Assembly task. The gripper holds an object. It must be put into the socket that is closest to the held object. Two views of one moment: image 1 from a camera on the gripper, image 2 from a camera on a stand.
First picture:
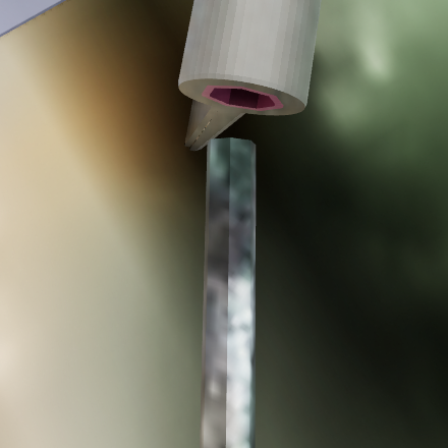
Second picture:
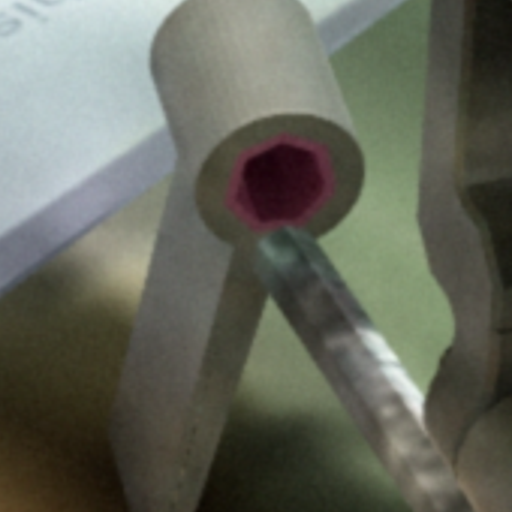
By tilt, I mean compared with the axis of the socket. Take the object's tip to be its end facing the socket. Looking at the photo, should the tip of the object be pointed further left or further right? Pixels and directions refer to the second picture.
It should be pointed further right.
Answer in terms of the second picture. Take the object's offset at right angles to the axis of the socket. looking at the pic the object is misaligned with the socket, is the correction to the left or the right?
to the right
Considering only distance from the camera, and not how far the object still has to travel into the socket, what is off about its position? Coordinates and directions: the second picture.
It is too far from the camera
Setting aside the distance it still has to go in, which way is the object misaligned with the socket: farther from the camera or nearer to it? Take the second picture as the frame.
Farther
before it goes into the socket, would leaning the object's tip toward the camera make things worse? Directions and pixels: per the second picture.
yes
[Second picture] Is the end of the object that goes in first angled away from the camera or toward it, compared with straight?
toward
